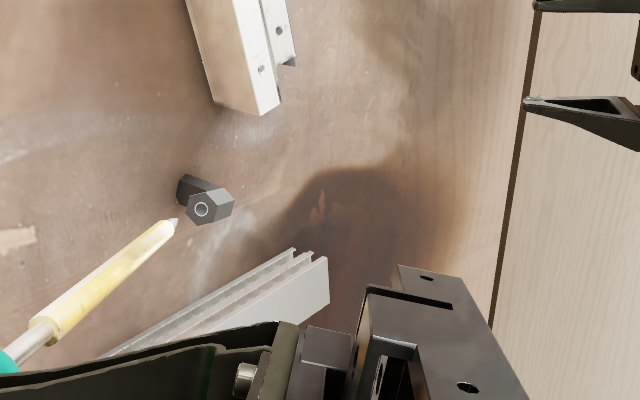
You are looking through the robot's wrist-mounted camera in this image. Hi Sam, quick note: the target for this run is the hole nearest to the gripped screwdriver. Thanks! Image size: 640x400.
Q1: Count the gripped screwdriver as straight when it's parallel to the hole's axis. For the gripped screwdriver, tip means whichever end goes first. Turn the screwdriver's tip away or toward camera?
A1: toward
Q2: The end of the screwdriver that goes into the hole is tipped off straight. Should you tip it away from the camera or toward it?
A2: toward
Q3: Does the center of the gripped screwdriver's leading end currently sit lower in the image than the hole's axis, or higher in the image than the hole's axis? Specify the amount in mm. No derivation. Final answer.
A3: 1 mm lower
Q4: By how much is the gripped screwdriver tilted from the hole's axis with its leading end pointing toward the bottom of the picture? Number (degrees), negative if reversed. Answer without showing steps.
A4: -6
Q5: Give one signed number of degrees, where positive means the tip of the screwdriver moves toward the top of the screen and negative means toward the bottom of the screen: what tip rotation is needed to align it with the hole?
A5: -6
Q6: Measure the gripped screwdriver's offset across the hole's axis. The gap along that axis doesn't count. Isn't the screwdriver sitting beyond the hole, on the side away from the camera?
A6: Yes
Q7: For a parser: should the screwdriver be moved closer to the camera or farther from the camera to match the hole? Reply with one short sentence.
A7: It should be moved closer to the camera.
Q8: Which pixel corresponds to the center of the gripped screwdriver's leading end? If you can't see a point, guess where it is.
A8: (176, 219)
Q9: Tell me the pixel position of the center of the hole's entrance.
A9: (201, 209)
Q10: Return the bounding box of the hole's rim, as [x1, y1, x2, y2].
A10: [195, 203, 207, 215]
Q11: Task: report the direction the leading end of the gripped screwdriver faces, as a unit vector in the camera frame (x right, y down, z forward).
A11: [0.01, -0.16, 0.99]
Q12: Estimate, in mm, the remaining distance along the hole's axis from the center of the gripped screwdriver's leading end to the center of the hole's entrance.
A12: 31 mm
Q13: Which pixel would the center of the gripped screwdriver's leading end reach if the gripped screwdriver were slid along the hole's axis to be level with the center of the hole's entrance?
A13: (198, 212)
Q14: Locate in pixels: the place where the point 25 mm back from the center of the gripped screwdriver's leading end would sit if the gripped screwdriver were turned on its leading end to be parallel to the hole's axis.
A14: (155, 226)
